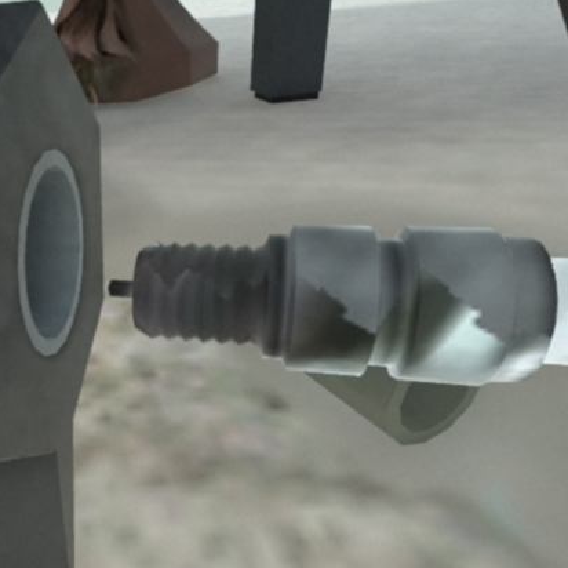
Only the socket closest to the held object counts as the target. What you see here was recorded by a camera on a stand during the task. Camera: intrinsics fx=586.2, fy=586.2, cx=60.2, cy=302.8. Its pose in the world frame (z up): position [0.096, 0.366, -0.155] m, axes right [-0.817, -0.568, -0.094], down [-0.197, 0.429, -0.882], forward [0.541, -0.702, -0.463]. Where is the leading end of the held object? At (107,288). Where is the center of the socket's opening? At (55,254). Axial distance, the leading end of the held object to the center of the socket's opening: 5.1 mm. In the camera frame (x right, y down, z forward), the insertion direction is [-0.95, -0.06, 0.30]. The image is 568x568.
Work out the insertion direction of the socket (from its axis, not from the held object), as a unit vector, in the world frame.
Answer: [0.95, 0.31, 0.00]

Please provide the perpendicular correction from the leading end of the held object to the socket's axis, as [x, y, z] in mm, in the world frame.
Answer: [-1.7, 5.3, 7.3]

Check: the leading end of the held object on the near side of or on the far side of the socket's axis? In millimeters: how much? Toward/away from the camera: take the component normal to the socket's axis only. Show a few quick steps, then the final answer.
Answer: Leading end at (107,288), socket at (55,254)
Gap along the axis ≈ 5.1 mm
Pushed straight in, it lands at (72,286)
Its miss has a component of 17.8 px to the far side
Scale that way ≈ 2.19 px/mm
Offset = 17.8 / 2.19 = 8.1 mm
=> 8.1 mm to the far side

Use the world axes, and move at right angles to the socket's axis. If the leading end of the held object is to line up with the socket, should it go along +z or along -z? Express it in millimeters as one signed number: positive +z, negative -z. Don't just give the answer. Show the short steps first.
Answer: Move toward the bottom of the picture ≈ -4.2 mm, along [-0.13, 0.41, -0.90]
Move to the far side ≈ -8.2 mm, along [0.28, -0.86, -0.43]
z: -4.2 × -0.9 + -8.2 × -0.43 = 7.3 mm
=> 7.3

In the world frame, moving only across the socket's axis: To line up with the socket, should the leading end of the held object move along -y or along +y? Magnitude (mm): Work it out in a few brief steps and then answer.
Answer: Move toward the bottom of the picture ≈ -4.2 mm, along [-0.13, 0.41, -0.90]
Move to the far side ≈ -8.2 mm, along [0.28, -0.86, -0.43]
y: -4.2 × 0.41 + -8.2 × -0.86 = 5.3 mm
=> 5.3 mm +y
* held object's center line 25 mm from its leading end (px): (299,298)
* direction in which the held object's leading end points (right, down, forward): [-0.95, -0.06, 0.30]
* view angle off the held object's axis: 77°
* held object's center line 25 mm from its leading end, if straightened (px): (299,297)
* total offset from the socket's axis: 9.2 mm
